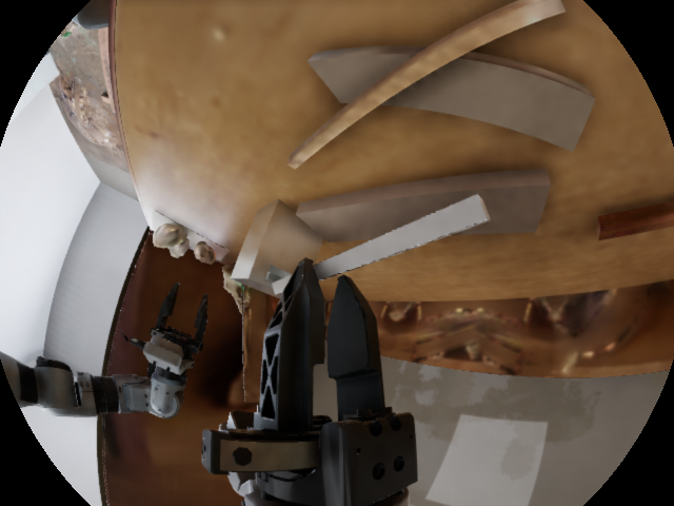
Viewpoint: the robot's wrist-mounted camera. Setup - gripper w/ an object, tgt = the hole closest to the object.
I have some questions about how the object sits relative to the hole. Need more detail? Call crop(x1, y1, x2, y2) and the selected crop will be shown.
crop(220, 210, 370, 360)
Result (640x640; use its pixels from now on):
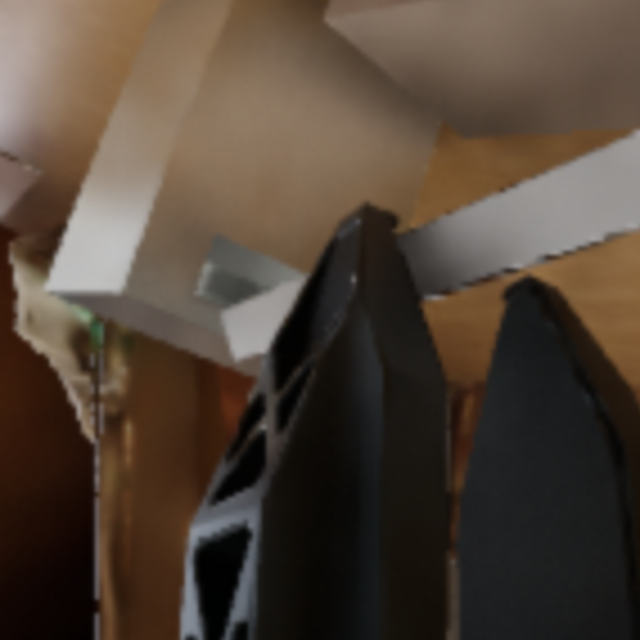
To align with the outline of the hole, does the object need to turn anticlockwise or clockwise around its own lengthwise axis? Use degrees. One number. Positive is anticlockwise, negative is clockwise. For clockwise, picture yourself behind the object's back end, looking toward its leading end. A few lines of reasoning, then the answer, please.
Across its leading end, its midline runs from [273, 298] to [288, 345]
Matched to the hole, that would run from [286, 299] to [275, 345]
So it's rolled about 33° anticlockwise
Final answer: -33
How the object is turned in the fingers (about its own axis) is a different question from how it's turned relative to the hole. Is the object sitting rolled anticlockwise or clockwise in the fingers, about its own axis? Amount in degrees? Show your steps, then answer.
Across its leading end, its midline runs from [273, 298] to [288, 345]
Square in the fingers, that would run from [285, 298] to [276, 345]
So it's rolled about 31° anticlockwise
Final answer: Anticlockwise, 31 degrees
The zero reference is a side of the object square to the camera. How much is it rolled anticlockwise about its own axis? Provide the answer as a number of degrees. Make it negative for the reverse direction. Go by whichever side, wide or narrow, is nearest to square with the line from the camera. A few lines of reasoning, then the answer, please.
Across its leading end, its midline runs from [273, 298] to [288, 345]
Square to the camera, that would run from [271, 298] to [289, 345]
So it's rolled about 4° clockwise
Final answer: -4
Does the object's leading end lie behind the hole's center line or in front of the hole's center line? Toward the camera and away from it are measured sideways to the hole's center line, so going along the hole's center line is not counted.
Behind
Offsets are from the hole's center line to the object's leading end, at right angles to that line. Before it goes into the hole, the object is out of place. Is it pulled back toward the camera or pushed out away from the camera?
Pushed out
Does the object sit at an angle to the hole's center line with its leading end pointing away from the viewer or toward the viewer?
Away
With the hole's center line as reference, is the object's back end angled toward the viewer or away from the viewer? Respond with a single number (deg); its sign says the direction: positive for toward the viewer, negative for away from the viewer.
3
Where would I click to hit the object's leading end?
[280, 322]
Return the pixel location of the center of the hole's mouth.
[264, 289]
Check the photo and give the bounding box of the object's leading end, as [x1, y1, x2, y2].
[218, 284, 339, 361]
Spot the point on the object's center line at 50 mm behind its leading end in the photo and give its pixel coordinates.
[480, 248]
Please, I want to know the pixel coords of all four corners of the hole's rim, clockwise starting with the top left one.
[215, 232], [328, 285], [311, 342], [194, 292]
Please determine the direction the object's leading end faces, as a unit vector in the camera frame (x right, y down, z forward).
[-0.63, 0.28, 0.72]
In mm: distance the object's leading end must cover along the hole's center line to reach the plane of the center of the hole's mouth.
1.8 mm
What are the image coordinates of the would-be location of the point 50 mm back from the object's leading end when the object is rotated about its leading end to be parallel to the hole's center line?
[500, 330]
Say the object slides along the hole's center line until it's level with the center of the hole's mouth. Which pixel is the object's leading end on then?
[274, 321]
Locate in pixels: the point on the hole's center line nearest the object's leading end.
[270, 289]
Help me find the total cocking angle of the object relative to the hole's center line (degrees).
12 degrees
